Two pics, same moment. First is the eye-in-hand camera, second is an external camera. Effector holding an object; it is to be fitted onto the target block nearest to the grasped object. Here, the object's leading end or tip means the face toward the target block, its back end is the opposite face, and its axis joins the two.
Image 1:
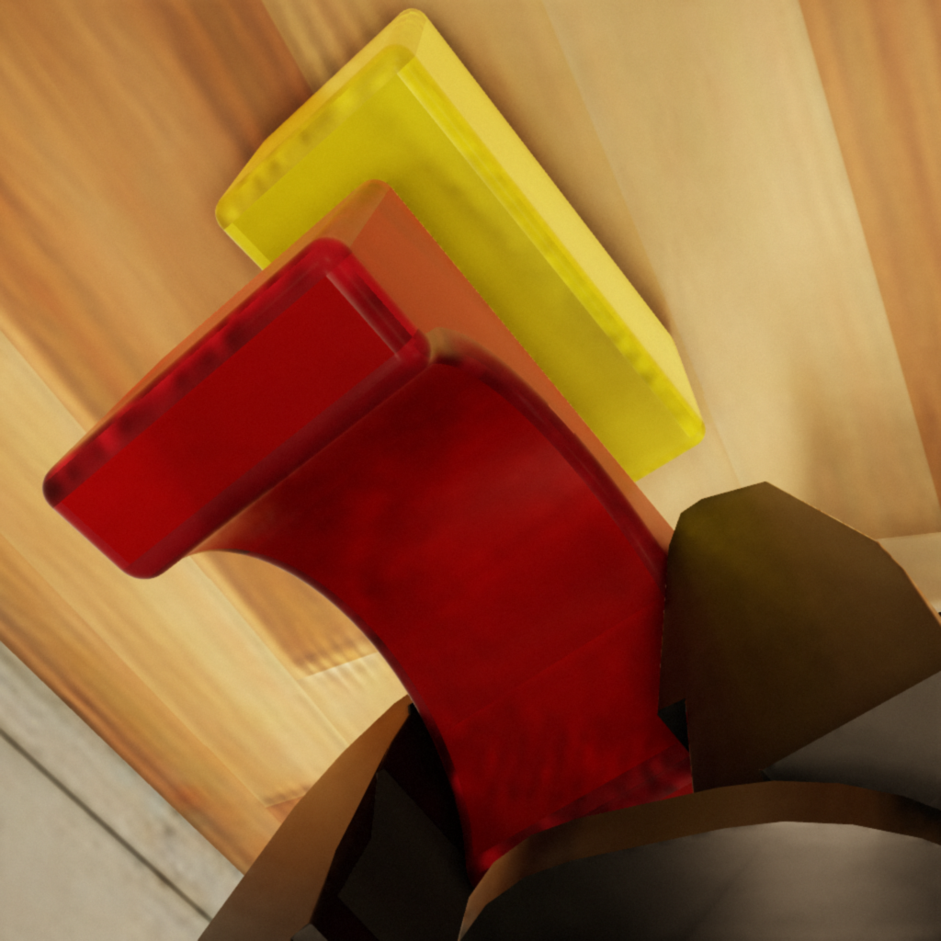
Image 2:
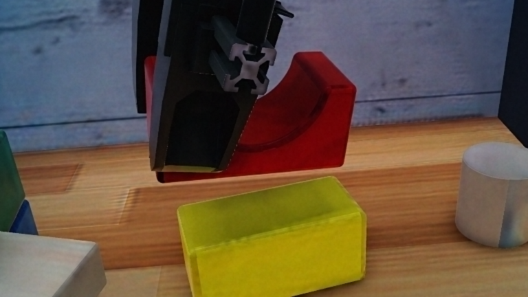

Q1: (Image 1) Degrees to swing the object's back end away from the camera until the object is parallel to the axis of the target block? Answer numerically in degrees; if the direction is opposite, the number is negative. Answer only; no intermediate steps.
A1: 9

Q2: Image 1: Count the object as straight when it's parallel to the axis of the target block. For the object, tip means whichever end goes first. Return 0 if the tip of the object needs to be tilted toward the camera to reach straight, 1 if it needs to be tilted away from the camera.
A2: 0

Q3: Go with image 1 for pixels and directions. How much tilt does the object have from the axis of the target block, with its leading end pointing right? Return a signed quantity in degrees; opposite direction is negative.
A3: 1

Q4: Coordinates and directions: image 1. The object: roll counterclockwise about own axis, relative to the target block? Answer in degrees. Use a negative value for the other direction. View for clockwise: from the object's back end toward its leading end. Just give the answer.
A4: 0

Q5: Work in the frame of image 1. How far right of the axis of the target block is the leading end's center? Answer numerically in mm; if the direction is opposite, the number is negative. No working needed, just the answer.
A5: 0

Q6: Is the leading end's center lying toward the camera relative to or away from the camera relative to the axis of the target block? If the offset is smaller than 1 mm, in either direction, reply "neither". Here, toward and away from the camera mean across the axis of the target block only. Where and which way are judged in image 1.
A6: away
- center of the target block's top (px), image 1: [474, 337]
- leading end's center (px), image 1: [462, 490]
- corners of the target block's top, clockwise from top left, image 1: [204, 217], [395, 42], [712, 442], [531, 551]
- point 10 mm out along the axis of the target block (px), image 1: [471, 377]
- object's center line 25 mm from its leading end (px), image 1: [449, 628]
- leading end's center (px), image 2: [243, 152]
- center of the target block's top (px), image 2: [268, 208]
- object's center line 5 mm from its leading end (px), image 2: [244, 139]
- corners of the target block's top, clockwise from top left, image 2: [175, 204], [335, 172], [367, 213], [188, 252]
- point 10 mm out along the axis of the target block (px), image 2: [267, 183]
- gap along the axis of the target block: 20 mm
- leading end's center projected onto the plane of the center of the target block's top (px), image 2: [248, 203]
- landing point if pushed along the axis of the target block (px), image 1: [469, 396]
